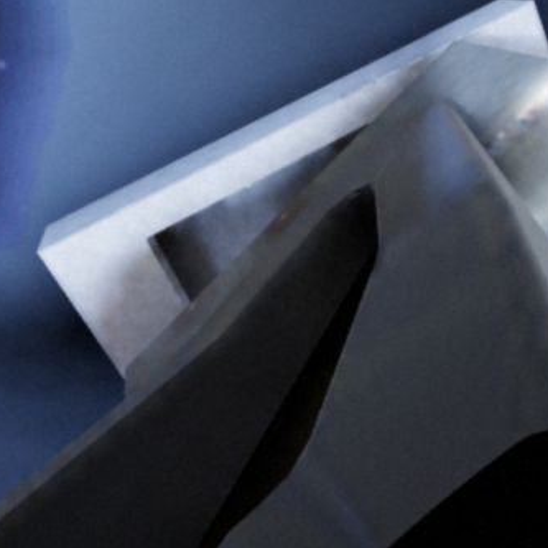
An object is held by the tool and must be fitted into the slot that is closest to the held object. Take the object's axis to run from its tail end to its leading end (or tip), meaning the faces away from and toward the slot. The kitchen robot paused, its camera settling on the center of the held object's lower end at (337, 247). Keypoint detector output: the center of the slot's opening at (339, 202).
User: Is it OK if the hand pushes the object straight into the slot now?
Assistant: No. Turn the object 18 degrees clockwise, as seen from its tail end. Shift the object 7.2 mm to the right and 1.4 mm toward the bottom of the picture. Then slide it straight in.
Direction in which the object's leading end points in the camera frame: [-0.31, -0.26, 0.92]
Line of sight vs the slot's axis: 22 degrees
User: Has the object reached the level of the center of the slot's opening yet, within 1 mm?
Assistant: No
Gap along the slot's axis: 26.4 mm
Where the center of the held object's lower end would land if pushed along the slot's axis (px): (300, 198)
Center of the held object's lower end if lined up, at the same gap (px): (385, 251)
